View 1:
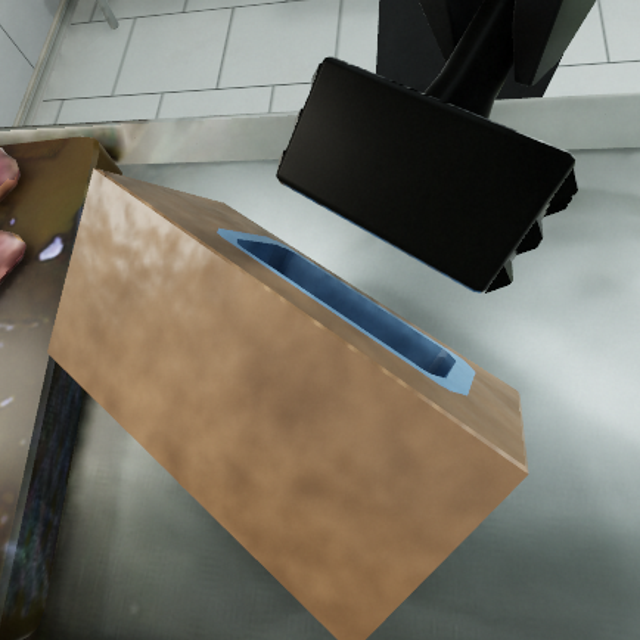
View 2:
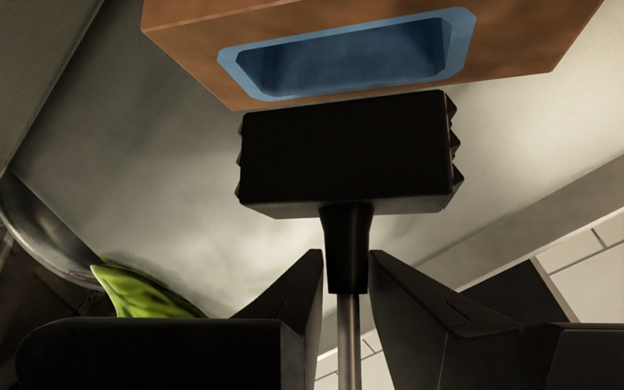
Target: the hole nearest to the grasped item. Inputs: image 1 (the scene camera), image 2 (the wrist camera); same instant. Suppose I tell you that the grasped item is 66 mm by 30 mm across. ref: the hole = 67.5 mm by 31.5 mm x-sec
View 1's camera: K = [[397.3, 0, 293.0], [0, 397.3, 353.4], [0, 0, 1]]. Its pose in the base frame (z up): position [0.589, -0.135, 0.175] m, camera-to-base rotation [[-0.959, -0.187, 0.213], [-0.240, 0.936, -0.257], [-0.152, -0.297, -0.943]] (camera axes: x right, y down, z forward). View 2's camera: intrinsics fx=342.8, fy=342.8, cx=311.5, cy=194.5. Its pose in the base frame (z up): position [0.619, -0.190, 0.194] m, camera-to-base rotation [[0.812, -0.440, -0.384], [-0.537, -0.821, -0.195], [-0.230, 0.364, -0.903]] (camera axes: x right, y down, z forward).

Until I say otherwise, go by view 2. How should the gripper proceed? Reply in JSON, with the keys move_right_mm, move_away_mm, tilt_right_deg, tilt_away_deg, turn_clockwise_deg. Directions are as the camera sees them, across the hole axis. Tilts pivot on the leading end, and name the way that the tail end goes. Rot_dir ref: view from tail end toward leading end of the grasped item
{"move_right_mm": -0.6, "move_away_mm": -1.7, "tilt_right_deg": -1, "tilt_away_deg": 1, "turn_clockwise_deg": -1}
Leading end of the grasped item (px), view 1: [383, 237]
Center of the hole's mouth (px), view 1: [346, 299]
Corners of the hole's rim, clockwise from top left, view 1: [227, 237], [283, 245], [458, 358], [443, 383]
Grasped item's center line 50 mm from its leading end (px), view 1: [502, 23]
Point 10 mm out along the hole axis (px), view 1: [364, 268]
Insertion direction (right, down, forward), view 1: [-0.45, 0.80, 0.39]
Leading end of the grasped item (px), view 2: [343, 120]
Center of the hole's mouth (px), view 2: [341, 64]
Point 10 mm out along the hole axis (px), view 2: [341, 92]
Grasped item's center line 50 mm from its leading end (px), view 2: [347, 275]
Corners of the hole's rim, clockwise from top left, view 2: [228, 53], [454, 13], [443, 75], [266, 98]
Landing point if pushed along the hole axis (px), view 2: [343, 67]
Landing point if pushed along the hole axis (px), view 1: [347, 298]
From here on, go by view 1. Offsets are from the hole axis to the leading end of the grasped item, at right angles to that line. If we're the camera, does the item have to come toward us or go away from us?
toward us
